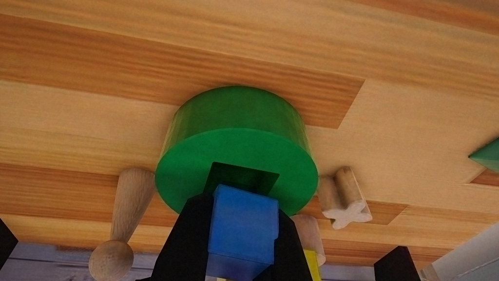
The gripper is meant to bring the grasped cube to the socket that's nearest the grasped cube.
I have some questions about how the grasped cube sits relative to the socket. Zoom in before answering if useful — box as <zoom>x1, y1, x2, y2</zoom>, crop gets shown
<zoom>160, 91, 350, 281</zoom>
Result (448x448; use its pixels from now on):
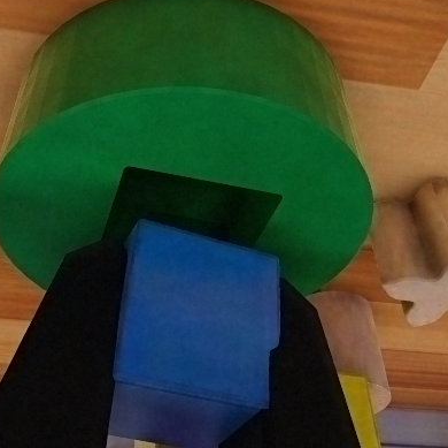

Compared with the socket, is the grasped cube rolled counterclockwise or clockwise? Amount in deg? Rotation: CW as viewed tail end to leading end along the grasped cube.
6° clockwise

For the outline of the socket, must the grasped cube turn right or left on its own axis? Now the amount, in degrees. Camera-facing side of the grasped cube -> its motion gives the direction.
6° left

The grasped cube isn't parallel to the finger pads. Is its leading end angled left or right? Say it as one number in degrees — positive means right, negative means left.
0

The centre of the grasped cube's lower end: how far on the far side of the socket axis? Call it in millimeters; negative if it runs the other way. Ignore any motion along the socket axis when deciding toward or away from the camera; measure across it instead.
+5

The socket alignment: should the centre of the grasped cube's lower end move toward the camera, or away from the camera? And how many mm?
5 mm toward

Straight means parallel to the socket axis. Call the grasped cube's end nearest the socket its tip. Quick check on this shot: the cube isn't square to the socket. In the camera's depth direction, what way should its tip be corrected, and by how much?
Away from the camera, 4°

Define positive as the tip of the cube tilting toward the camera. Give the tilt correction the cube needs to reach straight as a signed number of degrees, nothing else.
-4

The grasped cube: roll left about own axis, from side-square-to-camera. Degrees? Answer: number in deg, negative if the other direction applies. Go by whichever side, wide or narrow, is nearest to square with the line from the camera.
-18

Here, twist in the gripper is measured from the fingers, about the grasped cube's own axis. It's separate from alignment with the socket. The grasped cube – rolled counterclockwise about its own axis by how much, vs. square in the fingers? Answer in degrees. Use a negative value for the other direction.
-6
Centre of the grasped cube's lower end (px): (183, 271)
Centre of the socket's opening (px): (183, 232)
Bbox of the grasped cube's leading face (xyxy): [95, 214, 280, 316]
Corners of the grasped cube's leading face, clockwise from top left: (139, 214), (280, 254), (217, 316), (95, 286)
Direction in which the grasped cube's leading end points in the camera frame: [0.06, -0.74, 0.67]

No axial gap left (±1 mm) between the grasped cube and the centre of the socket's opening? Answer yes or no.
No
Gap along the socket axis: 6 mm
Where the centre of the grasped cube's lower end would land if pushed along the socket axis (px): (183, 246)
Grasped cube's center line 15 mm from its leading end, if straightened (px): (182, 340)
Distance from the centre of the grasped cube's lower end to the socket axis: 5 mm
